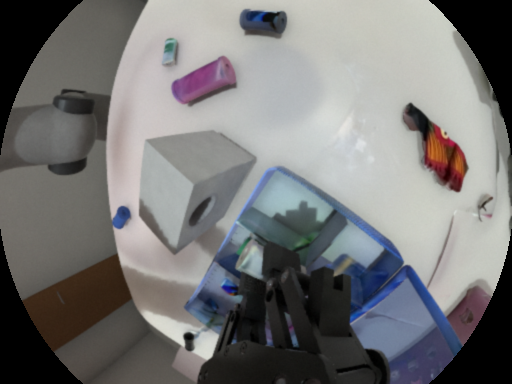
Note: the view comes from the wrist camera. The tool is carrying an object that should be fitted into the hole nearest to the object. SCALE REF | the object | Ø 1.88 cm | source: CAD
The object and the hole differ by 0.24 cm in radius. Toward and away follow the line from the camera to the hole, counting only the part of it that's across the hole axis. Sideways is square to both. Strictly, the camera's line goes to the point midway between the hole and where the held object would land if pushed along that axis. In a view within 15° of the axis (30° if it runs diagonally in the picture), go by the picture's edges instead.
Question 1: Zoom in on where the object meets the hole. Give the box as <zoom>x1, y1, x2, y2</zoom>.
<zoom>130, 180, 270, 320</zoom>
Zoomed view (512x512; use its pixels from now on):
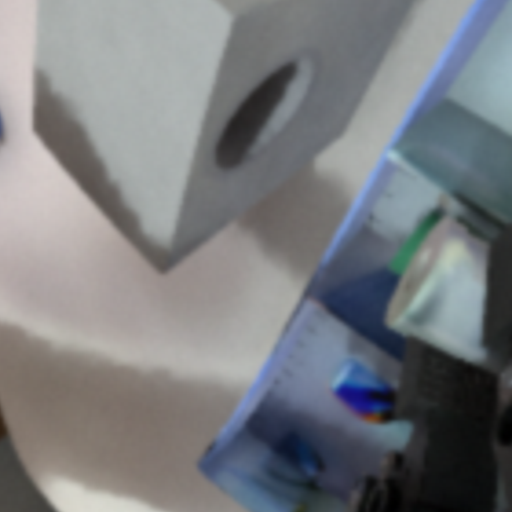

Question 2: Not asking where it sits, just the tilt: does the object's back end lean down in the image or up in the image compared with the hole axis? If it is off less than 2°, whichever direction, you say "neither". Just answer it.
up

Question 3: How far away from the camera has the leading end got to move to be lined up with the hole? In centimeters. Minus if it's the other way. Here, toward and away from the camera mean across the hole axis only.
+0.49

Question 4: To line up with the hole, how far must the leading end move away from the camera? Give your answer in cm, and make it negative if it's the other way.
+0.49

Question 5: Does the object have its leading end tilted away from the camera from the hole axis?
no
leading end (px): (416, 270)
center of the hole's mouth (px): (265, 115)
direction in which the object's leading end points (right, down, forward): [-0.85, -0.52, -0.06]

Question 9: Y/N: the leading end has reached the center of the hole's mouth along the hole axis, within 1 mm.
no
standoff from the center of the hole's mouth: 3.52 cm
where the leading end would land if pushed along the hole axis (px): (243, 124)
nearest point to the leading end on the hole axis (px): (430, 253)
